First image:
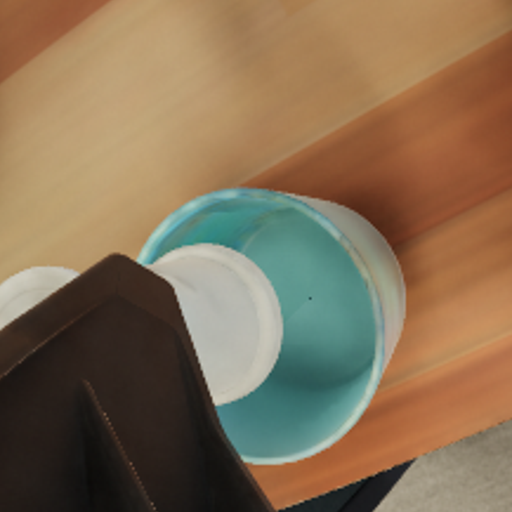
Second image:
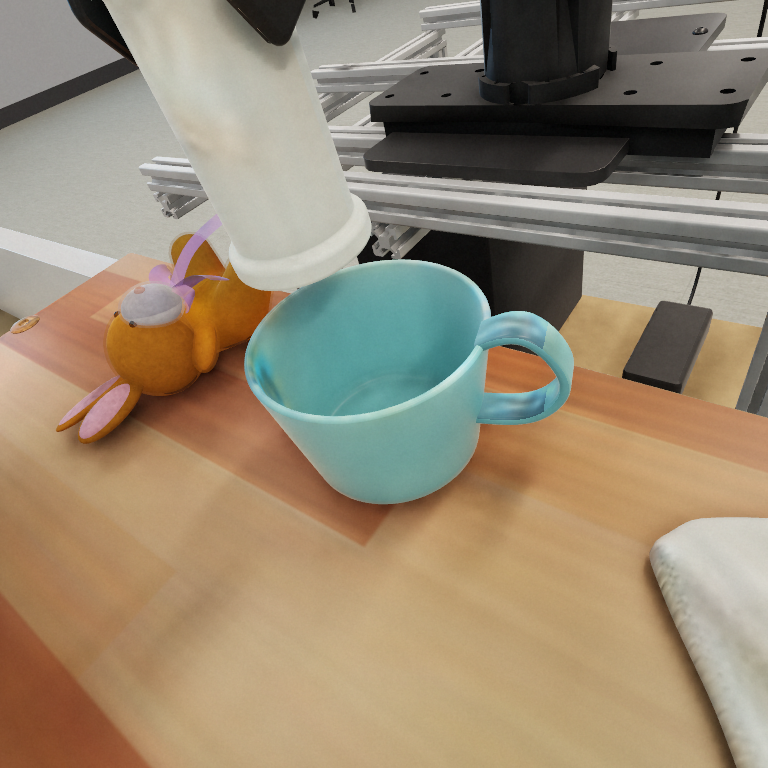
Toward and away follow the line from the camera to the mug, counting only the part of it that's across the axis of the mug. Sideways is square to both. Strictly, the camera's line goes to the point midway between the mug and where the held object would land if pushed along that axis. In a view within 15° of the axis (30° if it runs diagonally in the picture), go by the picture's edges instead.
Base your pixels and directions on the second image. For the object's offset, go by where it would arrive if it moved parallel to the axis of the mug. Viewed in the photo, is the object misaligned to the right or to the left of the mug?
Left
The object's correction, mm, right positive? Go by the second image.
7.0 mm
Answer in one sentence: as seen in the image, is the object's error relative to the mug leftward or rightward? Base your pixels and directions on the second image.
Its error is leftward.
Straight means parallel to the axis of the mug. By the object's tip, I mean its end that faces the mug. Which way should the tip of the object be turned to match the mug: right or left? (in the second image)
Left
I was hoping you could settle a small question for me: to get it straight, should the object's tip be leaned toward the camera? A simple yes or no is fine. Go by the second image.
Yes
